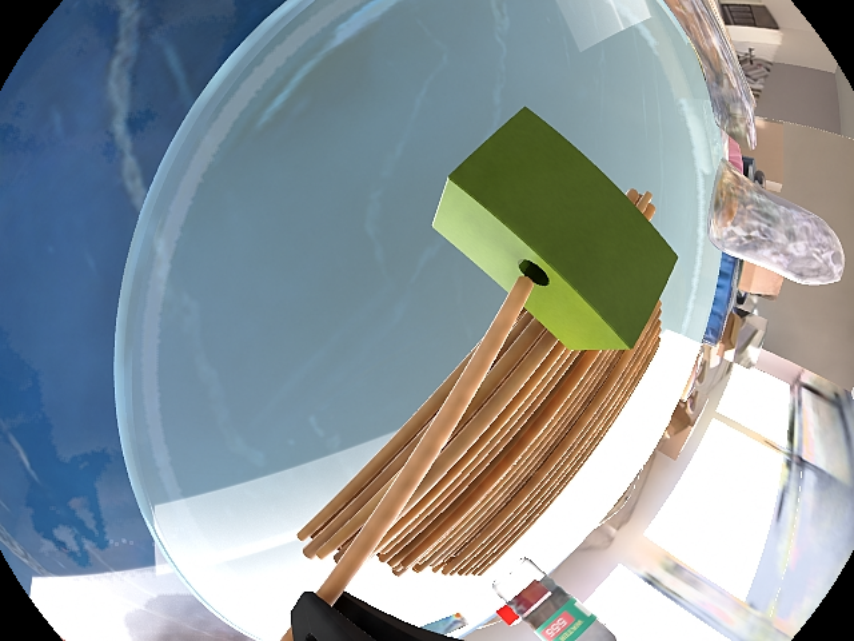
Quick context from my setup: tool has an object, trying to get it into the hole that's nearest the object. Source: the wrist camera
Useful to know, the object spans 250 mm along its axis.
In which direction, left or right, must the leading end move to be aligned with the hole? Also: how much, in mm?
Right, 0.3 mm

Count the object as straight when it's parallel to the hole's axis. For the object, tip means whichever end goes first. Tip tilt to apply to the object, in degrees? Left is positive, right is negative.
-8.9°

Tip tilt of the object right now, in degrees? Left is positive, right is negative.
+8.9°

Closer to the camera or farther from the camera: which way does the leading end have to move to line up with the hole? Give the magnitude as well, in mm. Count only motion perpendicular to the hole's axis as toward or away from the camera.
Closer, 0.3 mm

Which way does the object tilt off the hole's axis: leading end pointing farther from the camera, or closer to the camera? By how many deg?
Closer, 1.3°

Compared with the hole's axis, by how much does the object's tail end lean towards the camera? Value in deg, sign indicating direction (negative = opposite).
-1.3

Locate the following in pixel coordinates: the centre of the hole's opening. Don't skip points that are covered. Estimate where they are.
[533, 272]

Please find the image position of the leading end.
[527, 279]

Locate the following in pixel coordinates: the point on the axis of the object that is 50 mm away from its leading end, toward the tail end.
[437, 434]

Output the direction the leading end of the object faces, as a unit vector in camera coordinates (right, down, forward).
[0.52, -0.85, 0.13]

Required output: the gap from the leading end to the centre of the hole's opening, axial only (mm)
2.7 mm

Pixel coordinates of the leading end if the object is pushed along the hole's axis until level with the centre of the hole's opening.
[532, 272]

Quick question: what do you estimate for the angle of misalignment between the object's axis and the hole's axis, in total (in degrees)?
9.0°
